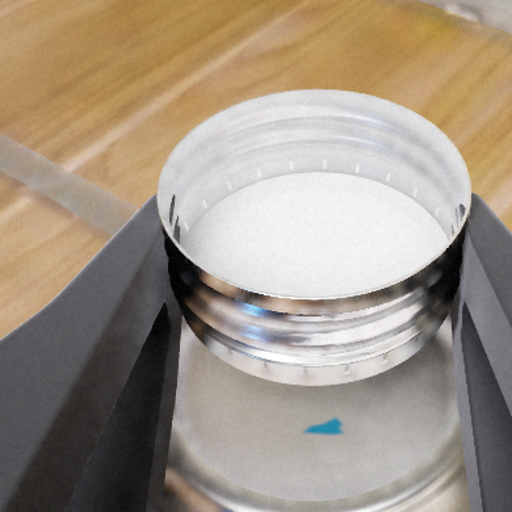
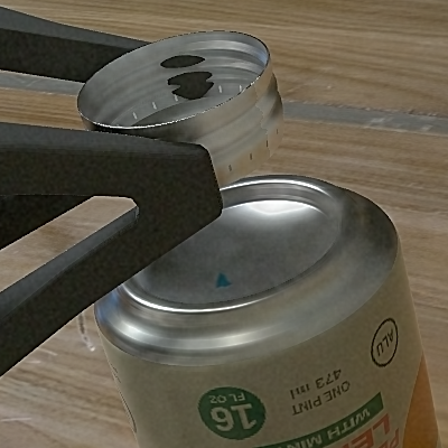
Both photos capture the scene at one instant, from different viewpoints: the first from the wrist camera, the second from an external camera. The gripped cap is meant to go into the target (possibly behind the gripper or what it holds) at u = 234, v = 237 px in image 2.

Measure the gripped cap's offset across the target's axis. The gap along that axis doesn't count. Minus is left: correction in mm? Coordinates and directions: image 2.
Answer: 2.8 mm

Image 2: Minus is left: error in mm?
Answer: -2.8 mm
